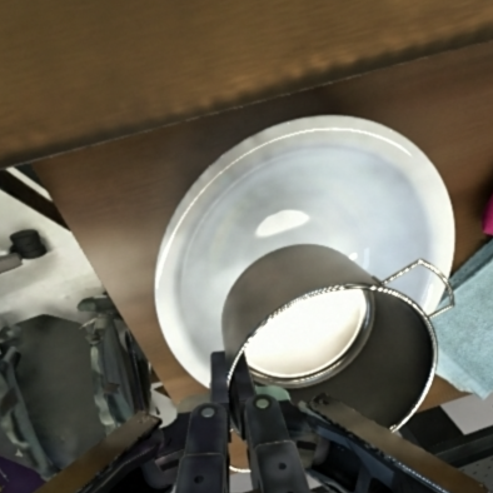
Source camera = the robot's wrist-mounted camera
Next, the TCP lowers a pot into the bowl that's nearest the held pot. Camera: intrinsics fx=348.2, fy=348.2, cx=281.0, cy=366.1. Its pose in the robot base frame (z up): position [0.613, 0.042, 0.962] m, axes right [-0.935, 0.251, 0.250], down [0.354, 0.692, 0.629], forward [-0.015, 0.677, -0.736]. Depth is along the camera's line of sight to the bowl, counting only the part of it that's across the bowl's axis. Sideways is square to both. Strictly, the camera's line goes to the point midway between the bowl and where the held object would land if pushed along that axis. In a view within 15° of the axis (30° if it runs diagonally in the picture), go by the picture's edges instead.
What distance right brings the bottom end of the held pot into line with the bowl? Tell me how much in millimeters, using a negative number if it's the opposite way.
16.0
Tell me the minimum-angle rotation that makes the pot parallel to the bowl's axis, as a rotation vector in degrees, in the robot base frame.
[-6, -1, 0]
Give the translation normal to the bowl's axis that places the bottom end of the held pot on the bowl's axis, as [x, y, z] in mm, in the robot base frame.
[-20.3, 15.7, 0.0]
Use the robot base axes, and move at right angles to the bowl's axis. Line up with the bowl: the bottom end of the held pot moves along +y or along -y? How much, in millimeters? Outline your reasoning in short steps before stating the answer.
Move right ≈ 16.0 mm, along [-0.97, -0.24, 0.00]
Move to the far side ≈ 20.0 mm, along [-0.24, 0.97, 0.00]
y: 16.0 × -0.24 + 20.0 × 0.97 = 15.6 mm
Answer: +y, 15.6 mm
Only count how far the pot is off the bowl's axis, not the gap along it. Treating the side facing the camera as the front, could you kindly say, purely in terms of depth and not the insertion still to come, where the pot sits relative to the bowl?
In front of it
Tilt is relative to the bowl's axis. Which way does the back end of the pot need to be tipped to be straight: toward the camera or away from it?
The back end needs to be tipped away from the camera.
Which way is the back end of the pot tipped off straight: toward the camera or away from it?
The back end is tipped toward the camera.
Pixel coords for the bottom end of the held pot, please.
(298, 321)
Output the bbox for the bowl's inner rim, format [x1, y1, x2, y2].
[171, 134, 443, 399]
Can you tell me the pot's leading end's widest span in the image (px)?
155 px
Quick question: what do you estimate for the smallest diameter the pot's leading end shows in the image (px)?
133 px
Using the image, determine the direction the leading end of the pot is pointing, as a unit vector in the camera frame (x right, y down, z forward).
[-0.20, -0.55, 0.81]
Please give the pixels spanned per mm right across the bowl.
1.5
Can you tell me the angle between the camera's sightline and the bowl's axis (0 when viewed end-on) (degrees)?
36°
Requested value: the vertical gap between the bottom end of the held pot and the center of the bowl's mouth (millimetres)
37.2 mm
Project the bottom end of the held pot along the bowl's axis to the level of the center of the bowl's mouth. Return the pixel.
(282, 291)
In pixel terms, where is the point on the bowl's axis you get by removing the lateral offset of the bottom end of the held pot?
(334, 329)
